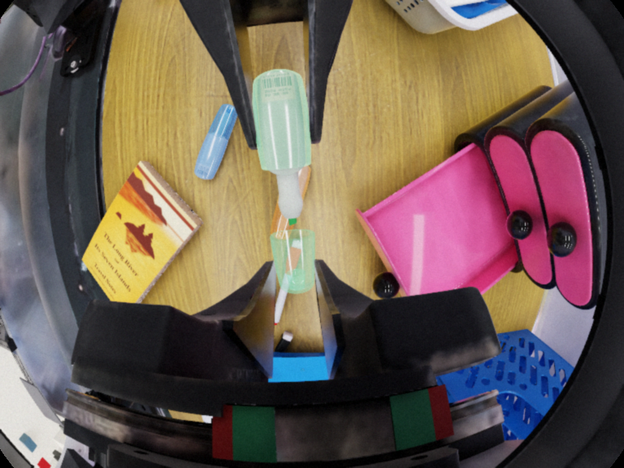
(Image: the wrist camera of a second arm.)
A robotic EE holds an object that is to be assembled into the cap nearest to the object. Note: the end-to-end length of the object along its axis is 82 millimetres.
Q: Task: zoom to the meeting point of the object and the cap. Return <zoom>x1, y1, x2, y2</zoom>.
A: <zoom>230, 140, 350, 260</zoom>
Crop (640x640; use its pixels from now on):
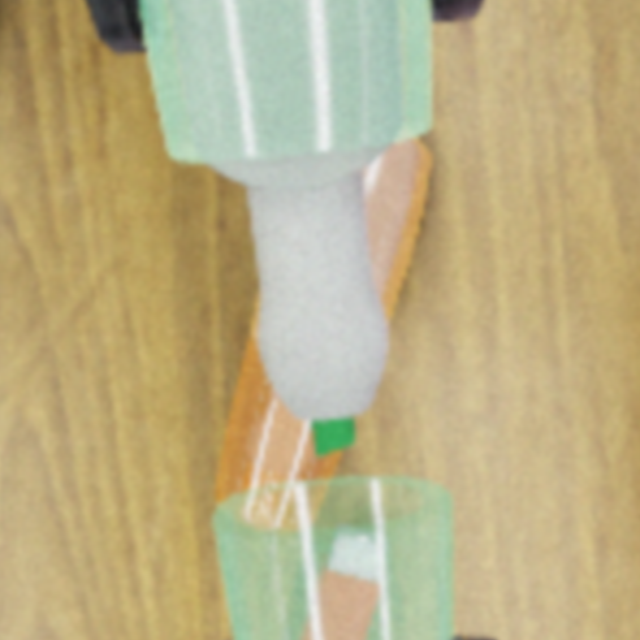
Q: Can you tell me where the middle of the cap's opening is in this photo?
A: (332, 505)
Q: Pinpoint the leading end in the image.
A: (336, 454)
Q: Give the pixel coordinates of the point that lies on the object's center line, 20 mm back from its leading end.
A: (314, 271)
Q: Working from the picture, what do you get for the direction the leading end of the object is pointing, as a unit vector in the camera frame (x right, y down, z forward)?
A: [0.07, 0.88, 0.47]
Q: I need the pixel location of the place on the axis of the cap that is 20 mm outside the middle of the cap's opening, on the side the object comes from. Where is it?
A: (317, 320)
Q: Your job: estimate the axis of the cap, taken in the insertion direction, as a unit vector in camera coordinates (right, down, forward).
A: [0.05, 0.91, 0.41]
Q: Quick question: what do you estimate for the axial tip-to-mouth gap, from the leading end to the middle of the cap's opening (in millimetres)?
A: 4.8
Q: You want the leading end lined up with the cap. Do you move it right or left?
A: left
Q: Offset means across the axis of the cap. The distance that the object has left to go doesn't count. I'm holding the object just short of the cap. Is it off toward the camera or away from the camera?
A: It's off away from the camera.
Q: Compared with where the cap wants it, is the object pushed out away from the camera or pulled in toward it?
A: Pushed out
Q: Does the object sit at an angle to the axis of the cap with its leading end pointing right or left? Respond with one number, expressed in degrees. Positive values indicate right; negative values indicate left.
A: 2
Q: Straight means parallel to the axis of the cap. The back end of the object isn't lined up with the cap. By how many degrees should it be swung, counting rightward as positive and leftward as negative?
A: +2°
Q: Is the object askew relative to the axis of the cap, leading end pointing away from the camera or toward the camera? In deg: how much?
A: 3 degrees away
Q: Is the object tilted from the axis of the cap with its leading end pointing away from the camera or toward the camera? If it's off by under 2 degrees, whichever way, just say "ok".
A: away
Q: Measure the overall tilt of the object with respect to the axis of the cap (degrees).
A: 4
